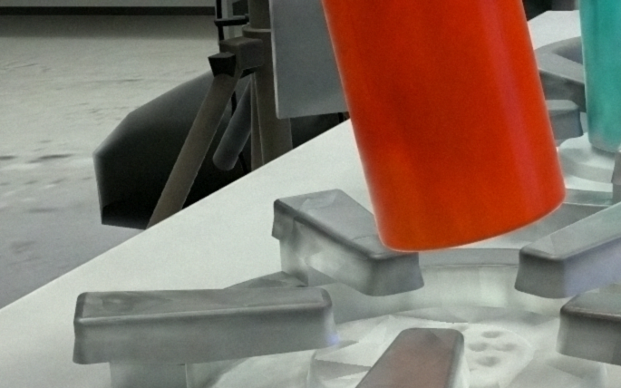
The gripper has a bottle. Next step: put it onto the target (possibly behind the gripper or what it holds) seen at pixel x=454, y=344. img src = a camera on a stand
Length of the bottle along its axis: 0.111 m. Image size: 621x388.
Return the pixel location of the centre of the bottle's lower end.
(474,221)
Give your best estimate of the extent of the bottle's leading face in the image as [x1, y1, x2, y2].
[382, 190, 567, 254]
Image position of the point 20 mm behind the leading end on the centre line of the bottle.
(447,119)
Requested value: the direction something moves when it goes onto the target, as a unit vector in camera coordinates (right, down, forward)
[0.06, 0.95, 0.31]
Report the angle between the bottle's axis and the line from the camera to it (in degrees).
77
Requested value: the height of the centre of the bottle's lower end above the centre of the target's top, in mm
23.7
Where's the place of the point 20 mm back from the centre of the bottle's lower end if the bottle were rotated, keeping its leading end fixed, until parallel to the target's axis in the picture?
(471,116)
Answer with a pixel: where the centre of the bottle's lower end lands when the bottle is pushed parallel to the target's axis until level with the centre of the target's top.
(477,340)
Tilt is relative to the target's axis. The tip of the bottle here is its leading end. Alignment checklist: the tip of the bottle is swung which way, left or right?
right
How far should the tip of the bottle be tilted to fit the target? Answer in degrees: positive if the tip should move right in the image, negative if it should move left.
-13°
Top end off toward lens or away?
away
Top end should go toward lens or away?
toward
